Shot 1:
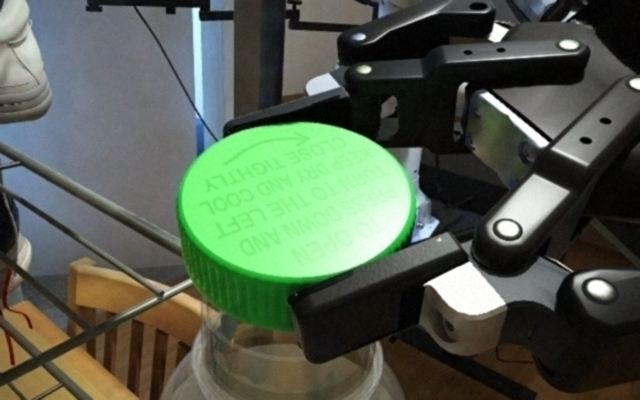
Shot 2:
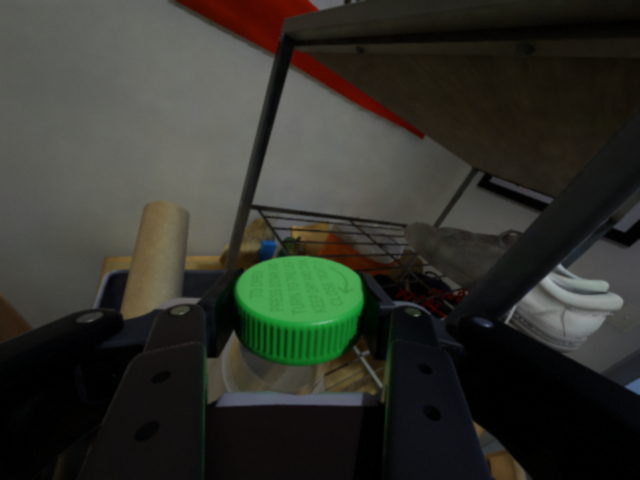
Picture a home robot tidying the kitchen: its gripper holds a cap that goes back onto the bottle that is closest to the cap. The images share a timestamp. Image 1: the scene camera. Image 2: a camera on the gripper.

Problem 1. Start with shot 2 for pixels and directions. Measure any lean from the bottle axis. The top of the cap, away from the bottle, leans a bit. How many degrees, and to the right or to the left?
20° to the left
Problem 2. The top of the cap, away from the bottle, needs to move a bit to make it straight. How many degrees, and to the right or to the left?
20° to the right
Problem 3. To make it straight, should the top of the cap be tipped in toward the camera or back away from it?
It should be tipped 3 degrees in toward the camera.
